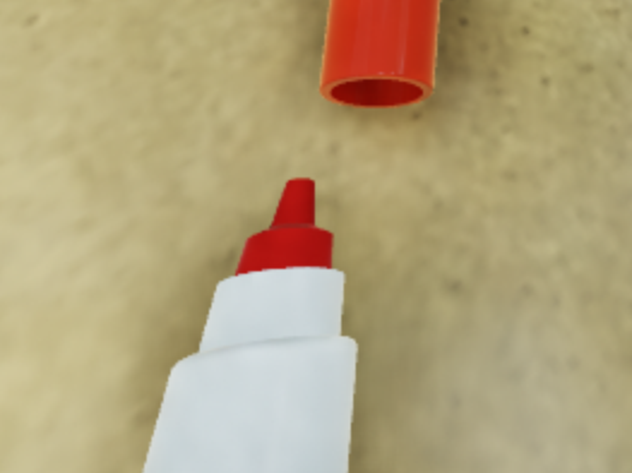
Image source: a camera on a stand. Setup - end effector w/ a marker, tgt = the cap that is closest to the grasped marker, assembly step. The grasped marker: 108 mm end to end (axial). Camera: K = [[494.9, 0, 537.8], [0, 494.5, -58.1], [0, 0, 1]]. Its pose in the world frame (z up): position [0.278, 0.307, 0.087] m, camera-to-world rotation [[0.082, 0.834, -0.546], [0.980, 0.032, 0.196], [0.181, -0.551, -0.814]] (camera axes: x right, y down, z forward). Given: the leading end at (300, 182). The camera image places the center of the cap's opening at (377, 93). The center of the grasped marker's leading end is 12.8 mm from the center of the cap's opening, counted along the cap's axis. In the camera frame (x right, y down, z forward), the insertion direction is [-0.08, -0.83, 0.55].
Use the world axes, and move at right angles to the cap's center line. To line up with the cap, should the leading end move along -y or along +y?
+y

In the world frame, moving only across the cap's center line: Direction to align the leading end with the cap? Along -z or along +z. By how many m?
0.0074 m -z

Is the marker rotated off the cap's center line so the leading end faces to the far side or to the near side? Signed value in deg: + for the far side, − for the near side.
9

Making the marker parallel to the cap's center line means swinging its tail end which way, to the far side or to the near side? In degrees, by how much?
9° to the far side

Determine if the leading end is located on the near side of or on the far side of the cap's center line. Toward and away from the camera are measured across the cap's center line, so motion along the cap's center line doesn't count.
near side

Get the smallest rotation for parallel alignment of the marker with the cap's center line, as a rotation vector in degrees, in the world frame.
[0, 9, -1]

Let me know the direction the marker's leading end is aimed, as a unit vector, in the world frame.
[-0.99, -0.02, -0.15]
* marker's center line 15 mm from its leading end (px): (273, 340)
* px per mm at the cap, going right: 7.0
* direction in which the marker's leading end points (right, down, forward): [-0.13, -0.74, 0.66]
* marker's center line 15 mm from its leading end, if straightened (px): (274, 340)
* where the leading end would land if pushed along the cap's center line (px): (317, 78)
